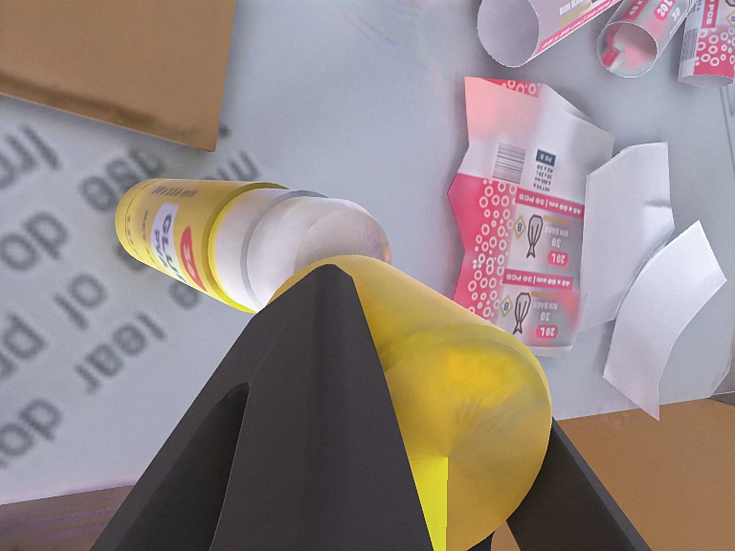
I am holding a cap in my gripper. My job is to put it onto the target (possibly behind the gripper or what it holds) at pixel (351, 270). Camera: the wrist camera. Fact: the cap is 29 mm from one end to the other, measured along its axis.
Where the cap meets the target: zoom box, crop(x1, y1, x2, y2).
crop(180, 120, 580, 520)
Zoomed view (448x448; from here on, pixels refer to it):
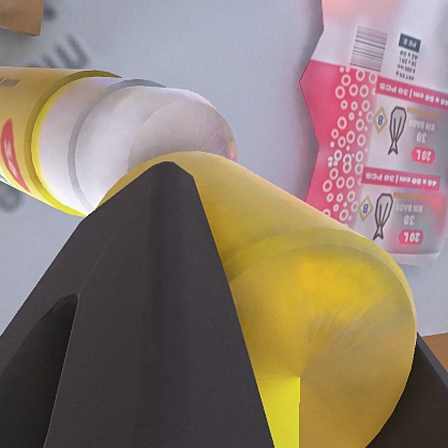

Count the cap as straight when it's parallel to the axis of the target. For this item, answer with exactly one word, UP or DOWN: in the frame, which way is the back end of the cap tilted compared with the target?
DOWN

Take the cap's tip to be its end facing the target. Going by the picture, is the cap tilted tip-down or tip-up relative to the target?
tip-up

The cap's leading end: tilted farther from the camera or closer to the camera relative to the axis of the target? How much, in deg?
11.2 degrees farther

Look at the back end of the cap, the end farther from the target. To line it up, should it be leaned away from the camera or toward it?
Away

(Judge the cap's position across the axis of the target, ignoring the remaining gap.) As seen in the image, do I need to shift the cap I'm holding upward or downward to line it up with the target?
upward
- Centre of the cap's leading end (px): [183, 250]
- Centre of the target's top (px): [192, 168]
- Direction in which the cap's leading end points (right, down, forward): [-0.37, -0.25, 0.89]
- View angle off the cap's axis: 29.7 degrees
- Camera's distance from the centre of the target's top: 8.1 cm
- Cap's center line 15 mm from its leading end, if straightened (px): [262, 285]
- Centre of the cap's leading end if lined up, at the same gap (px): [209, 172]
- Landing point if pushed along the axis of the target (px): [167, 243]
